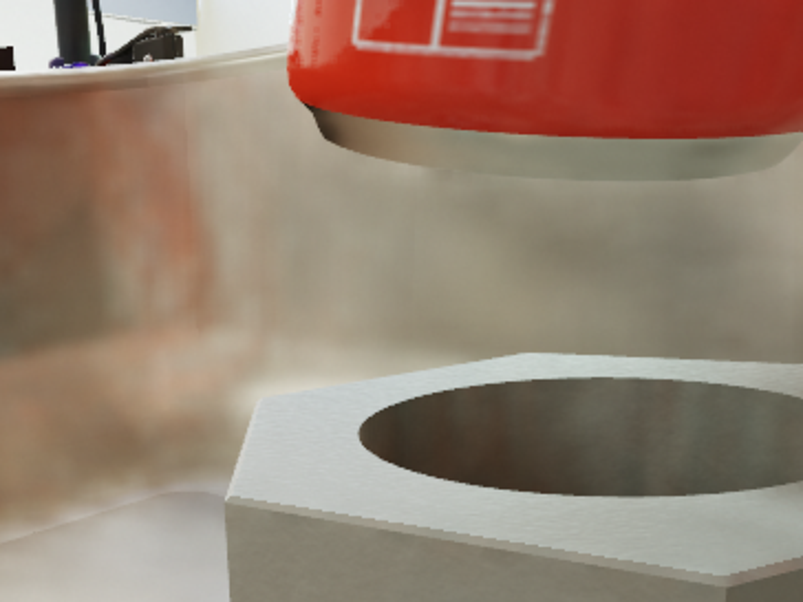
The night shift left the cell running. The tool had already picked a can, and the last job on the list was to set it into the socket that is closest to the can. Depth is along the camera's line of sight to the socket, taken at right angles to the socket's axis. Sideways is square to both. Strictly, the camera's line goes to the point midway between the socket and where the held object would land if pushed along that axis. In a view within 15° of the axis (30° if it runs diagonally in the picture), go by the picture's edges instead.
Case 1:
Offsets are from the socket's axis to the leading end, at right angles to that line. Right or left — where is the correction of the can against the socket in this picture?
Right

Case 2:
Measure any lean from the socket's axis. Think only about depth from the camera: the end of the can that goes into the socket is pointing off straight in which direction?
Away from the camera

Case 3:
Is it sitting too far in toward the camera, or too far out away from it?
Too far in toward the camera

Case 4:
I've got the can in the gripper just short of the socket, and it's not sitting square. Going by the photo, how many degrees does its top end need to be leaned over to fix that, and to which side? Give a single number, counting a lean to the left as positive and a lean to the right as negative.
9°

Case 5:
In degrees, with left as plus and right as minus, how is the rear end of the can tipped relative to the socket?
-9°

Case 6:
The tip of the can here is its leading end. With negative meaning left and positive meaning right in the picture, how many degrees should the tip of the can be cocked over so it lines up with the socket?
9°
